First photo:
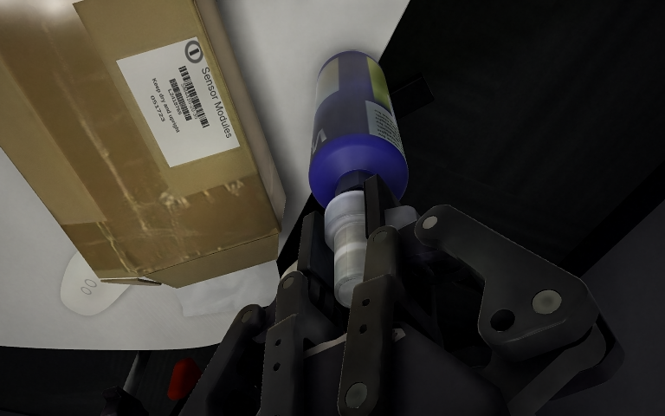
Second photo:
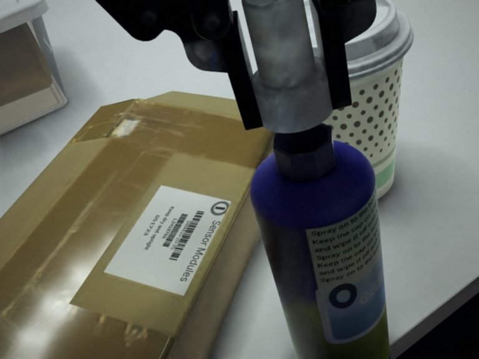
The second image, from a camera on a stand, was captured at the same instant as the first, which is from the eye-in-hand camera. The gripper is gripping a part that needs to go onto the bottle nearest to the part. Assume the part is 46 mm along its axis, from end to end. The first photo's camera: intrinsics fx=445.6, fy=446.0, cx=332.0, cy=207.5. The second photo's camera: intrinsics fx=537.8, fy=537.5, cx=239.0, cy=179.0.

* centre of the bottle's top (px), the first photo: (359, 205)
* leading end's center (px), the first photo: (357, 216)
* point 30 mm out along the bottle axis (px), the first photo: (362, 247)
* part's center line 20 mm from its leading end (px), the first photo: (358, 246)
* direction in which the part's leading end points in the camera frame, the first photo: [0.01, -0.61, 0.79]
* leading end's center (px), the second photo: (295, 109)
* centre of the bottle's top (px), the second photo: (302, 137)
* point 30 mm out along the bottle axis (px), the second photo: (288, 68)
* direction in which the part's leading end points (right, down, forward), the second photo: [0.24, 0.73, 0.64]
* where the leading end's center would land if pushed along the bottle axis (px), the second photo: (300, 133)
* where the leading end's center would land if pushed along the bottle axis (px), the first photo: (356, 201)

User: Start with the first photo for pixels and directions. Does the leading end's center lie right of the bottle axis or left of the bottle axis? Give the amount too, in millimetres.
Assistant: 1.6 mm left

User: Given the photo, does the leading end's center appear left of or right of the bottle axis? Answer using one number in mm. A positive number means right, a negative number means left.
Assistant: -1.6

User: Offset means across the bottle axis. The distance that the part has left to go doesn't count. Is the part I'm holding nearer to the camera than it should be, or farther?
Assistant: It's nearer than it should be.

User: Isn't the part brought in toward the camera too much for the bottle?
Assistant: Yes

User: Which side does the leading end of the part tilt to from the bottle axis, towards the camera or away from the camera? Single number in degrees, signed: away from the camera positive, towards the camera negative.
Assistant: -1

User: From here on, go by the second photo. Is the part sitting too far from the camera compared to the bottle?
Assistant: Yes

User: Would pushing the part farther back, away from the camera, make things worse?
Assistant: Yes
